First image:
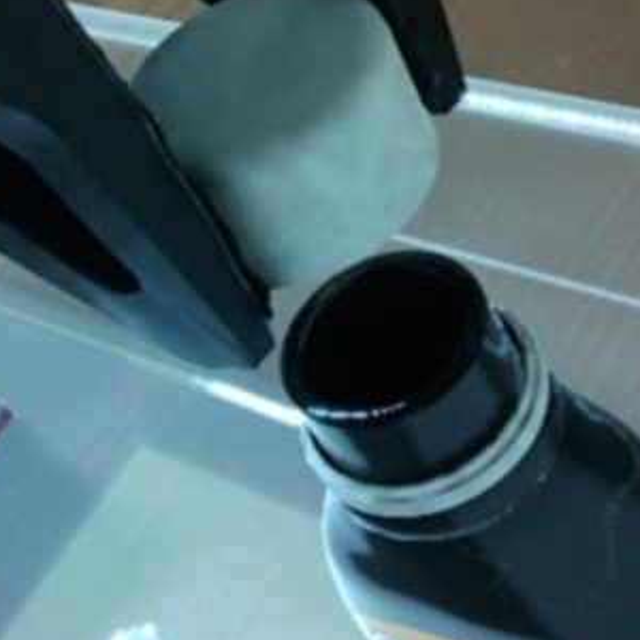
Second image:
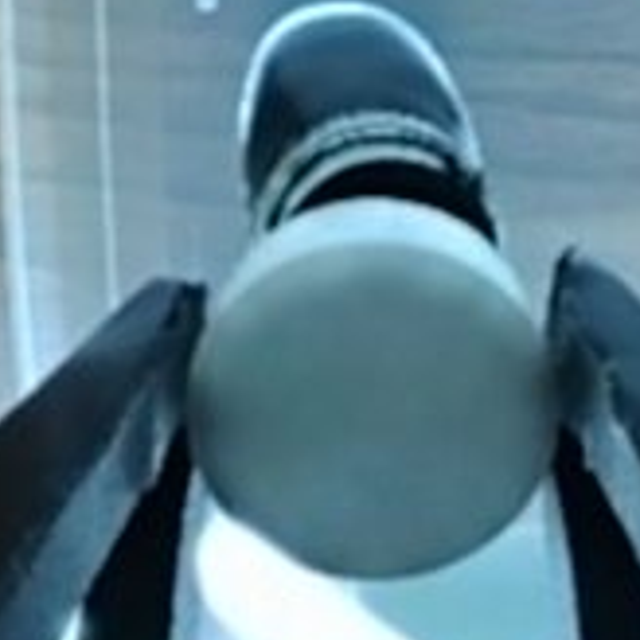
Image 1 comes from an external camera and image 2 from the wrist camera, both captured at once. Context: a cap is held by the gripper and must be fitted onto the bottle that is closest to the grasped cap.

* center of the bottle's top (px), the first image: (379, 333)
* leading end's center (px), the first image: (301, 184)
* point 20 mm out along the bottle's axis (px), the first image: (307, 218)
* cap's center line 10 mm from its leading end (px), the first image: (267, 115)
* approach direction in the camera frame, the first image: [0.44, 0.62, 0.65]
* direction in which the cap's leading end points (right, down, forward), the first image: [0.39, 0.67, 0.63]
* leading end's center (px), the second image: (373, 361)
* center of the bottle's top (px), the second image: (388, 269)
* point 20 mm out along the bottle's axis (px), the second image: (408, 326)
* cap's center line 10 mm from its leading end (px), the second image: (373, 400)
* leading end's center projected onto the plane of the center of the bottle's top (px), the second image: (358, 297)
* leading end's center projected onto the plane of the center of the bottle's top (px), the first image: (374, 304)
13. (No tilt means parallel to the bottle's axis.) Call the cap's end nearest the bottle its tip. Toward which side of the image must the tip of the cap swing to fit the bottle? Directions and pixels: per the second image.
Left
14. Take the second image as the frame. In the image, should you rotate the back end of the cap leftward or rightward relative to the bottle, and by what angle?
Rightward, 3.9°
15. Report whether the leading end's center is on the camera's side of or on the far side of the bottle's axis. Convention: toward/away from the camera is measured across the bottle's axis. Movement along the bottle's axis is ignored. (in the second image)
far side
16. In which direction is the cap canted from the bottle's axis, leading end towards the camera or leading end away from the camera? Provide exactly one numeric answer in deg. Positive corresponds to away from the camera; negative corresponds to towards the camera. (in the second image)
1.9
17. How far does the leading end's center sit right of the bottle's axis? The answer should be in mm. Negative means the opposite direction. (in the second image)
-3.9
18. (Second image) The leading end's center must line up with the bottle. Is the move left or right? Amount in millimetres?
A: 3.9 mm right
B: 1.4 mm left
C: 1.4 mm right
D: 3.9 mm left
A
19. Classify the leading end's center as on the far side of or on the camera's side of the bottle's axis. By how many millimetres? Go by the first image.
4.3 mm to the far side
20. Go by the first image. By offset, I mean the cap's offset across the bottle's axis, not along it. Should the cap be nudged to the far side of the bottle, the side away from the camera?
No
